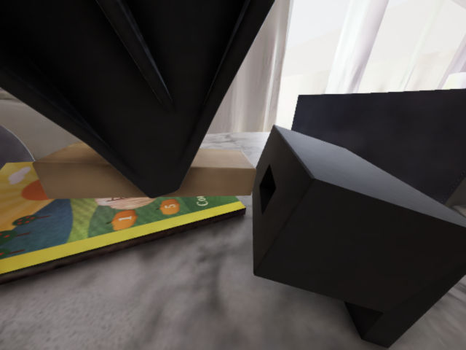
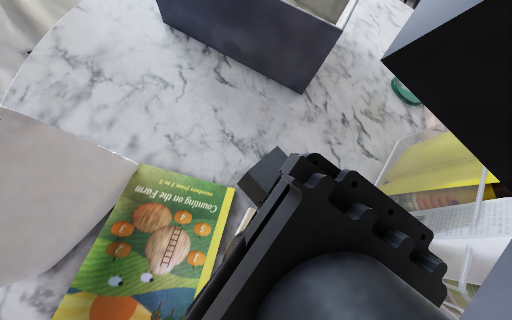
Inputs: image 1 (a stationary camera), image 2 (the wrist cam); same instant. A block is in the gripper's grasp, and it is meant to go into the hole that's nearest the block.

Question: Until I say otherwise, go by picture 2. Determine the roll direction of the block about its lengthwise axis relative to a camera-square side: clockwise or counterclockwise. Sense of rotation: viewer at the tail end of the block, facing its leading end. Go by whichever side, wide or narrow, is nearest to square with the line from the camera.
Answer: clockwise
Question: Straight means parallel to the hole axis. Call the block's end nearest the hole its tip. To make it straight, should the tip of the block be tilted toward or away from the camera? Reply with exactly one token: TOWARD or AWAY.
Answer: AWAY
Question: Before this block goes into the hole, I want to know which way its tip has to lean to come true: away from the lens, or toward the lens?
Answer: Away from the lens
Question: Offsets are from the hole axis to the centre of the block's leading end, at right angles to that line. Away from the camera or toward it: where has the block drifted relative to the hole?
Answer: Toward it
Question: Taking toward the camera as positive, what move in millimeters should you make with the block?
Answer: -3.4 mm
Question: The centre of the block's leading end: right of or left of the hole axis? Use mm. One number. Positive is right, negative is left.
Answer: -5.1
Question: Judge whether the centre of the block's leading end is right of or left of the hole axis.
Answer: left
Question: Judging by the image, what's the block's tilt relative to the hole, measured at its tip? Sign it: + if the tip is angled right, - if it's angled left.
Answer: -16.3°
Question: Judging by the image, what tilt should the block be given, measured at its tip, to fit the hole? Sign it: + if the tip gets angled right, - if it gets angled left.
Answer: 16.3°
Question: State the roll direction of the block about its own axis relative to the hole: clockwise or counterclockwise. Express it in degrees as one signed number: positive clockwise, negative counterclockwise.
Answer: -2.4
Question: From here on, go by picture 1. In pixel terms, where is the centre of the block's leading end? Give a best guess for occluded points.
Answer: [246, 171]
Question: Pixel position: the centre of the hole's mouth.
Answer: [266, 186]
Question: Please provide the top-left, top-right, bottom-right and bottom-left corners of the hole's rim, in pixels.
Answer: [269, 163], [276, 188], [262, 215], [259, 186]
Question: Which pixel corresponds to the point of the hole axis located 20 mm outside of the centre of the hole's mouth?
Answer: [227, 174]
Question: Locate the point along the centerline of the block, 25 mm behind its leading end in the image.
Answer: [196, 170]
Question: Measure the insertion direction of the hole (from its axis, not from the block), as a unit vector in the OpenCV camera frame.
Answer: [0.95, 0.30, 0.05]
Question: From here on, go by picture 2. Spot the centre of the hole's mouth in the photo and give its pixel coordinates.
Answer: [268, 210]
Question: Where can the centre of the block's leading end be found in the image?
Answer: [259, 213]
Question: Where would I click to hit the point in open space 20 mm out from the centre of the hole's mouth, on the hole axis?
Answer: [257, 223]
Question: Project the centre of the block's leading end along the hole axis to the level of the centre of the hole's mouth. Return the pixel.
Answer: [266, 205]
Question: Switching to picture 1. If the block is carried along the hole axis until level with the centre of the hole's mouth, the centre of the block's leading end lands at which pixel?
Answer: [266, 177]
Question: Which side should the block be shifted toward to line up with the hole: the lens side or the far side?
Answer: the lens side
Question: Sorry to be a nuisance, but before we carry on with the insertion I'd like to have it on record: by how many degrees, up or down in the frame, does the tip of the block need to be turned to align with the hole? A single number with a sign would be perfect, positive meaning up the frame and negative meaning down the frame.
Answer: -15.6°
